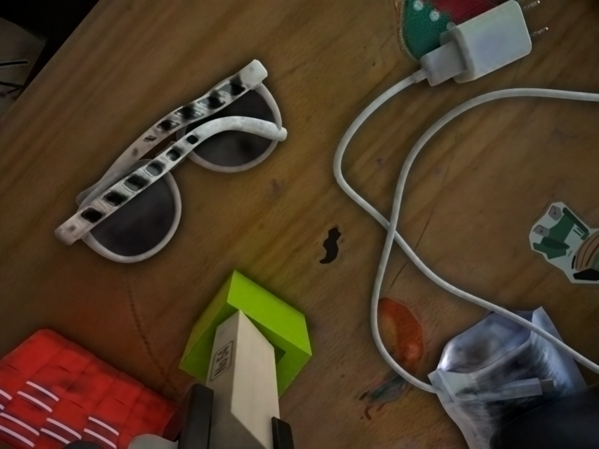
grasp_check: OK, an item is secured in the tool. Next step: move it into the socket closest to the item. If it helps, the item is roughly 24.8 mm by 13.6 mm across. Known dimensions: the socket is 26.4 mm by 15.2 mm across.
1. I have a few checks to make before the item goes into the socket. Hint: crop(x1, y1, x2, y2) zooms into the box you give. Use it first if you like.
crop(110, 179, 380, 449)
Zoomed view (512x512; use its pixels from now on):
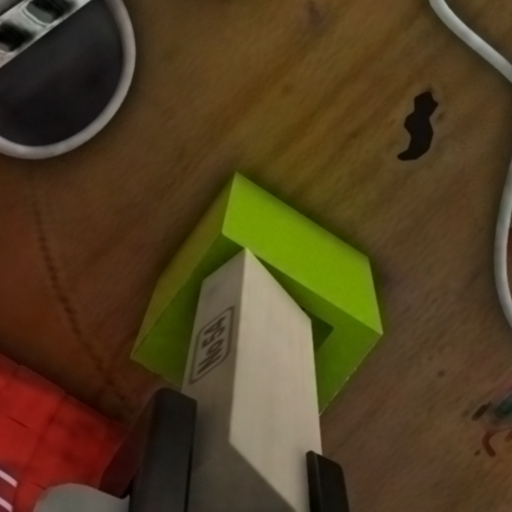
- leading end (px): (257, 300)
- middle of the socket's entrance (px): (272, 323)
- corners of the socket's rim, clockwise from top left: (244, 271), (334, 327), (298, 374), (208, 320)
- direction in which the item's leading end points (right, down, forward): [-0.09, -0.21, 0.97]
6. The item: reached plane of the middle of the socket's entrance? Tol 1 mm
yes
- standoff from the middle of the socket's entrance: 0 mm
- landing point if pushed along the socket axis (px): (257, 299)
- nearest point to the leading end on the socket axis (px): (272, 324)
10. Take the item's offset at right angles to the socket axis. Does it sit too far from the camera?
No.
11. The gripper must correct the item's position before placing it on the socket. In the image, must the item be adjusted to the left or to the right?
To the right
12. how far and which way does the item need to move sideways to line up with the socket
4 mm right
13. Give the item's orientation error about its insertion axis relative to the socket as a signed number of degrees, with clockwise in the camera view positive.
17°
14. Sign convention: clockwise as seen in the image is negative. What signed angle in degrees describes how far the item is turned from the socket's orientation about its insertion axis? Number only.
-17
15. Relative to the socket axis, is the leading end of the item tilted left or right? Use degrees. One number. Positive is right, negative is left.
-1
